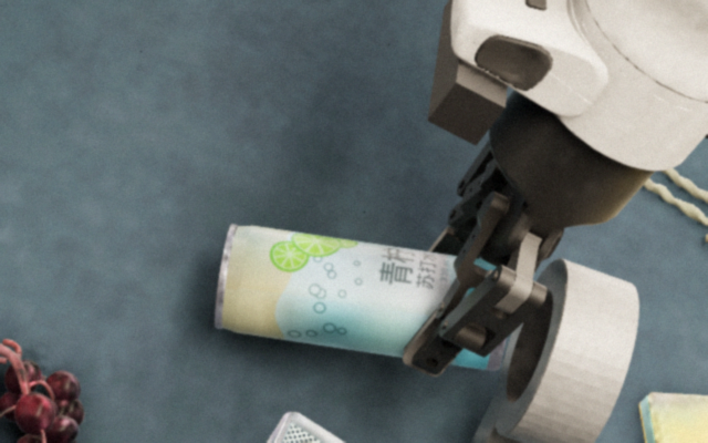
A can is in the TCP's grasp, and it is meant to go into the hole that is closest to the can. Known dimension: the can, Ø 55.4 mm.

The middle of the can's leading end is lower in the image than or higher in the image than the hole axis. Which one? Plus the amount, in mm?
Higher, 9.4 mm

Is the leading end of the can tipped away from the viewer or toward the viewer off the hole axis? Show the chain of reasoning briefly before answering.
If it were straight, the can would be seen about 77° from end-on
It's seen about 86° from end-on
Its back end leans 86 - 77 = 9° away from the viewer, so its leading end points toward the viewer
Final answer: Toward

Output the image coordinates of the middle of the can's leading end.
(505, 318)

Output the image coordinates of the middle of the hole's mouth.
(529, 346)

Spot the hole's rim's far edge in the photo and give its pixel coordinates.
(516, 341)

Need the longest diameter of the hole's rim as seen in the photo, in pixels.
119 px

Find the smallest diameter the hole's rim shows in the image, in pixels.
28 px

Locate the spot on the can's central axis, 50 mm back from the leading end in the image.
(408, 303)

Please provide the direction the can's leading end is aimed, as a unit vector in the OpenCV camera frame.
[0.99, 0.15, -0.02]

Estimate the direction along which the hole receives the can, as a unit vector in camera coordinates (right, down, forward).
[0.94, 0.33, 0.12]

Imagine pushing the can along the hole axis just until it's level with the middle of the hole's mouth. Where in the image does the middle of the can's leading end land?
(522, 323)
